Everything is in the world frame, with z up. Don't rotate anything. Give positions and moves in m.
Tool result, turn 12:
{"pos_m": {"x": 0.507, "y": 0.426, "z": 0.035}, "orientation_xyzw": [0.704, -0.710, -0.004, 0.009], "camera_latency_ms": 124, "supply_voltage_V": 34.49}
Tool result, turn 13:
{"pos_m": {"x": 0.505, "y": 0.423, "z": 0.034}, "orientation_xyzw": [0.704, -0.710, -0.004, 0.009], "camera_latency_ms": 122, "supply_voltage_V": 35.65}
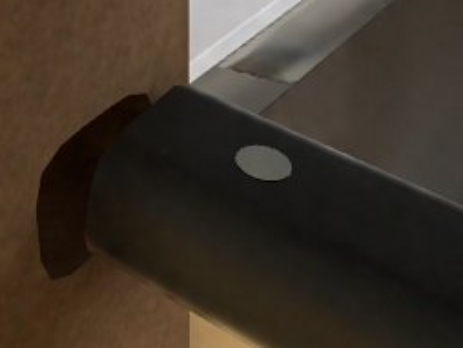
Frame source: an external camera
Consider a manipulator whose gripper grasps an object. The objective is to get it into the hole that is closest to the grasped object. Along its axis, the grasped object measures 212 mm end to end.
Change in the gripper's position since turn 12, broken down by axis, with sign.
{"x": -0.002, "y": -0.003, "z": -0.001}
